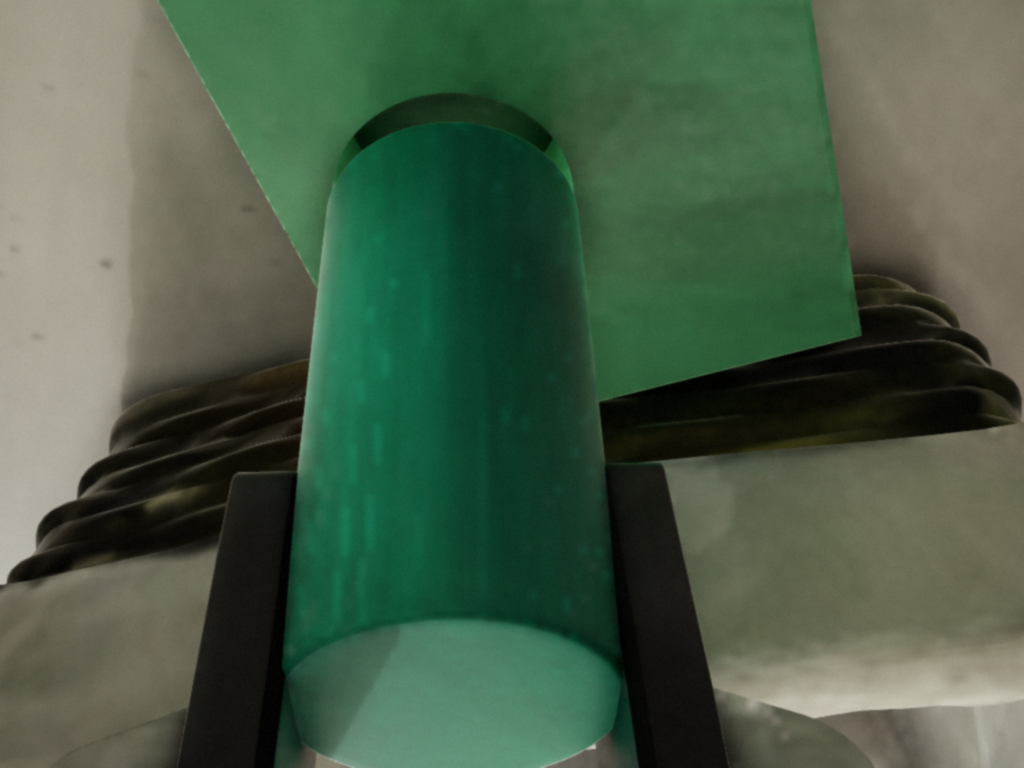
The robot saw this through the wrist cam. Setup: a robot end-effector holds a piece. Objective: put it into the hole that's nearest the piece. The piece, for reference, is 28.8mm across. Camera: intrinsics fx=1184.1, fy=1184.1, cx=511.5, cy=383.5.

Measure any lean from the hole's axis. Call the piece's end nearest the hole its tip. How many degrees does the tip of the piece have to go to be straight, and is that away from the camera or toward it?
5°, away from the camera

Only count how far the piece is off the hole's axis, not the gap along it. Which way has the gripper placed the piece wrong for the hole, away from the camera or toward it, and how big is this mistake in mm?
Toward the camera, 4.6 mm.
